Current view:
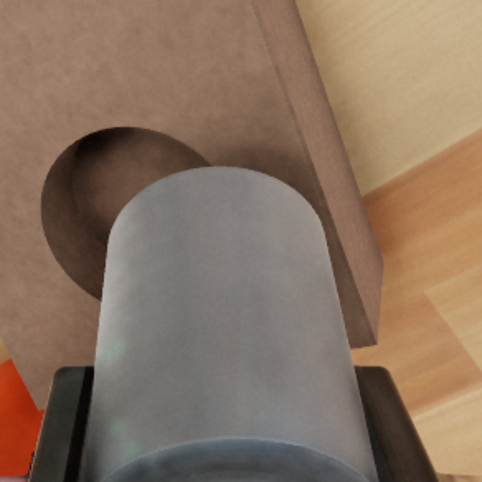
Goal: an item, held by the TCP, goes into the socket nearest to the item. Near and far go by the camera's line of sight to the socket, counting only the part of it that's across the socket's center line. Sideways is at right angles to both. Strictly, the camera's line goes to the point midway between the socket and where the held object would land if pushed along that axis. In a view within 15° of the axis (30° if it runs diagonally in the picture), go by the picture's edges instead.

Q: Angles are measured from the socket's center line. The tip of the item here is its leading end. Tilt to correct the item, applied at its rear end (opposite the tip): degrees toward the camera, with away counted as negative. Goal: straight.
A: 5°
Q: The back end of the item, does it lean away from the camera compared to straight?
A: Yes
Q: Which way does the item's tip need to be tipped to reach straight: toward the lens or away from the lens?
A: Away from the lens, by 5°.
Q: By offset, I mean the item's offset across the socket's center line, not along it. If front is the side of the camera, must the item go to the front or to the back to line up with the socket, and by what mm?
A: To the back, 10.3 mm.
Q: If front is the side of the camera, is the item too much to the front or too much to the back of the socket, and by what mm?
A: Too much to the front, 10.3 mm.
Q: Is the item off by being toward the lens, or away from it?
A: Toward the lens, 10.3 mm.
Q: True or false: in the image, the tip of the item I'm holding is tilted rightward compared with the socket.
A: False
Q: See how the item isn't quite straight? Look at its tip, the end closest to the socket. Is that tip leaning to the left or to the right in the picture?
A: Left
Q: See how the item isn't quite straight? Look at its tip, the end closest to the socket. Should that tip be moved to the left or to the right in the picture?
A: Right
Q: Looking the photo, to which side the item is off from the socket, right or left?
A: Right
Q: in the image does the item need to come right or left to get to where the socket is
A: left
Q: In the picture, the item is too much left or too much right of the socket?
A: Too much right
